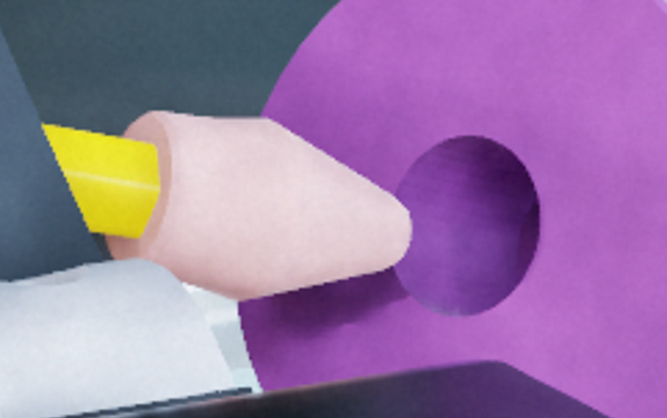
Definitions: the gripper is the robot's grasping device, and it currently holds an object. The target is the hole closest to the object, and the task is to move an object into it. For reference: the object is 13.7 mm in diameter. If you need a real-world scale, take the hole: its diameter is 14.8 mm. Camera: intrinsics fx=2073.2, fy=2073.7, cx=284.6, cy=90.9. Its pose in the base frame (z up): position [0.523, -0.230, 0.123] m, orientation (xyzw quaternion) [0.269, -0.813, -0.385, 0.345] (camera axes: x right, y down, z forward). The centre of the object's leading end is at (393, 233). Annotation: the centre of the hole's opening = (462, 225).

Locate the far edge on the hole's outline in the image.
(389, 210)

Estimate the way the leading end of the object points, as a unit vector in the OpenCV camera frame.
[0.86, 0.17, 0.48]

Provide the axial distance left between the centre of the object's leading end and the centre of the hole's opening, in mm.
9.9 mm

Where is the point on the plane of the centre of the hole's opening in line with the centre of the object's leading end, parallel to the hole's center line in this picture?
(464, 248)

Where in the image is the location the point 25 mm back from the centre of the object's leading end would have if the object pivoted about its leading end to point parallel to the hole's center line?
(180, 190)

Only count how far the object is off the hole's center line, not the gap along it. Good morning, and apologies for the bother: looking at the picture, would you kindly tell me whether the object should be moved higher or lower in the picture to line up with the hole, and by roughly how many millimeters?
Higher, by 1.7 mm

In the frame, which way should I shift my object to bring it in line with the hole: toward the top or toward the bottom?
top

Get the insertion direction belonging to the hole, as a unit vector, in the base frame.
[-1.00, 0.00, 0.00]

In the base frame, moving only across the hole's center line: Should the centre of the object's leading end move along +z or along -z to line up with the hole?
-z

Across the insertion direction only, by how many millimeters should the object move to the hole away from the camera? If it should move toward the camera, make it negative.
+0.6 mm

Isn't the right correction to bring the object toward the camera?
No

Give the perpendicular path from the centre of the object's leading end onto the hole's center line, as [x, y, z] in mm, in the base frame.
[0.0, -0.7, -1.7]

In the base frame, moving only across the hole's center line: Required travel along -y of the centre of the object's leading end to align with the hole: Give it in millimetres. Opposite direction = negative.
0.7

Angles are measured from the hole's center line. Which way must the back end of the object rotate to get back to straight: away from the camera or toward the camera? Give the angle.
Toward the camera, 21°
